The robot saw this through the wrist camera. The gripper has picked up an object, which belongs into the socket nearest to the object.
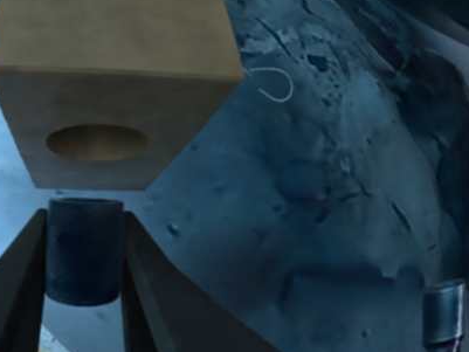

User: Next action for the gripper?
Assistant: Swing the object's back end 15 degrees nearer to the camera, pivoting on its leading end. Shift the object 3 mm to the right and 20 mm nearer to the camera. Then slide it straight in.
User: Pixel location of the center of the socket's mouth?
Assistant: [98, 145]
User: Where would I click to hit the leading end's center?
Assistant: [85, 200]
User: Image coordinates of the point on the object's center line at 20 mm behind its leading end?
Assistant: [83, 261]
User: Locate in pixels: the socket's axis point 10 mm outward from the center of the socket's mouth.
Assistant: [98, 181]
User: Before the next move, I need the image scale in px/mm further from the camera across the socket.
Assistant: 1.3
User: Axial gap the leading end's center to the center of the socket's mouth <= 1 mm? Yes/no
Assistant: no
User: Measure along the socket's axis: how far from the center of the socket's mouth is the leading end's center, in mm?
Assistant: 12 mm
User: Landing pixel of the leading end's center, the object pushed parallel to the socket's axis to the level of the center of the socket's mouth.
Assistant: [86, 165]
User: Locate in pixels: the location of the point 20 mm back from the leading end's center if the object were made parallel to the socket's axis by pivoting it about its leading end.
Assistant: [85, 263]
